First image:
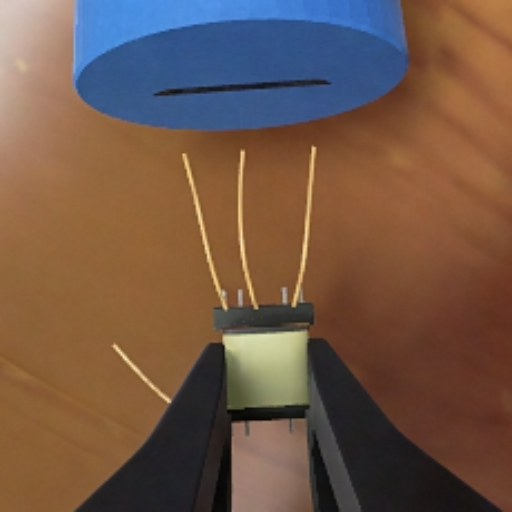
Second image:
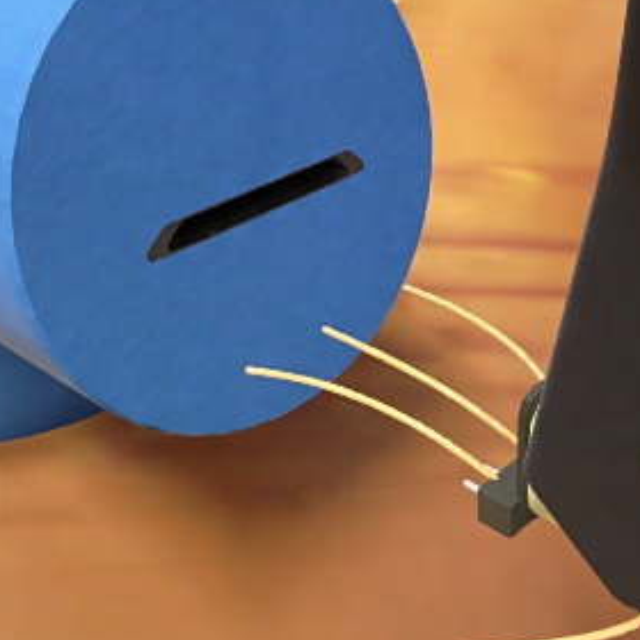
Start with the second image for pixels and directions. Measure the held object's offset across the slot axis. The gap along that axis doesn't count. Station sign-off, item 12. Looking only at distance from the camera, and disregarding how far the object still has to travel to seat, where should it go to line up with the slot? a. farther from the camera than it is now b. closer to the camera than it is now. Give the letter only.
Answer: b
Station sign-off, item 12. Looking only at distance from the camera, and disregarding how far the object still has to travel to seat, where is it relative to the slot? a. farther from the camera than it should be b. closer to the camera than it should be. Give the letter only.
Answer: a
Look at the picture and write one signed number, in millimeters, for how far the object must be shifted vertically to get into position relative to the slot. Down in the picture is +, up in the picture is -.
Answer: -9.3 mm
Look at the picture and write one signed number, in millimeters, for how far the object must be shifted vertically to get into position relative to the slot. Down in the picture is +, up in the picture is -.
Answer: -9.3 mm
